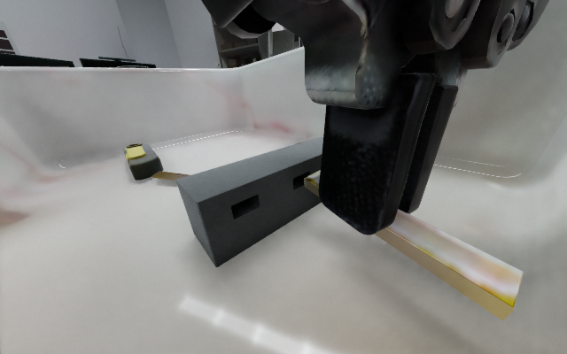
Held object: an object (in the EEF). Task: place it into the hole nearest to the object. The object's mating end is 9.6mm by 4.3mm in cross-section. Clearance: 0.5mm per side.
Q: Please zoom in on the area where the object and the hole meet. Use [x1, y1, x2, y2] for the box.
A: [240, 120, 340, 220]
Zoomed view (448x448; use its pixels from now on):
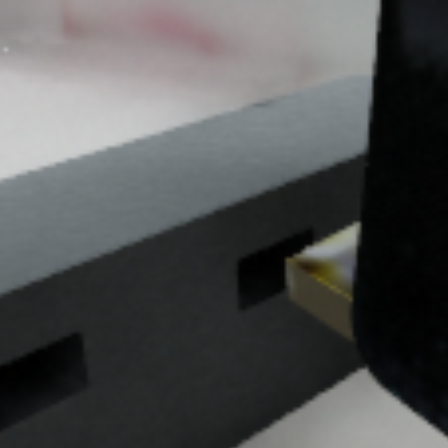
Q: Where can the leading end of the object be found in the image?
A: (323, 257)
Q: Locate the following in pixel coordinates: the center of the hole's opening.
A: (277, 268)
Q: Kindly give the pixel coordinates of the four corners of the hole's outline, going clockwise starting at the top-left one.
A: (236, 260), (313, 226), (314, 275), (239, 312)
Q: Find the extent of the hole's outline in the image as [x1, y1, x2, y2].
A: [236, 226, 314, 312]
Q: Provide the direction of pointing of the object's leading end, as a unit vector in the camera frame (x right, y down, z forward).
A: [-0.53, -0.37, 0.77]
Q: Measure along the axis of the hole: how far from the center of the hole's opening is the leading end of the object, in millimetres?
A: 5 mm
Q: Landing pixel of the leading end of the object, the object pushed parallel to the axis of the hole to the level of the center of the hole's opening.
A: (288, 244)
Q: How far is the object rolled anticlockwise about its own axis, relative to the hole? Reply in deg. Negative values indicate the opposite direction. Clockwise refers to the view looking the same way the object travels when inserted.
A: +8
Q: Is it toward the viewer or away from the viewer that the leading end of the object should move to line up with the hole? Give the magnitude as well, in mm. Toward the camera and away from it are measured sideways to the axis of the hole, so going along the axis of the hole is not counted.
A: 0 mm
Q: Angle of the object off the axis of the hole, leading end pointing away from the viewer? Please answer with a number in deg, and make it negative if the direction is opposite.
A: +6
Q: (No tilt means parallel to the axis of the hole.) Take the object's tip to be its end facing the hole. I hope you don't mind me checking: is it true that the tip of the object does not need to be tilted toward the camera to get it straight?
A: No
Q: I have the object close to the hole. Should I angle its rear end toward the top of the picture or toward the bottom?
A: Top
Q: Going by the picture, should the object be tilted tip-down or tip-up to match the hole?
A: tip-down
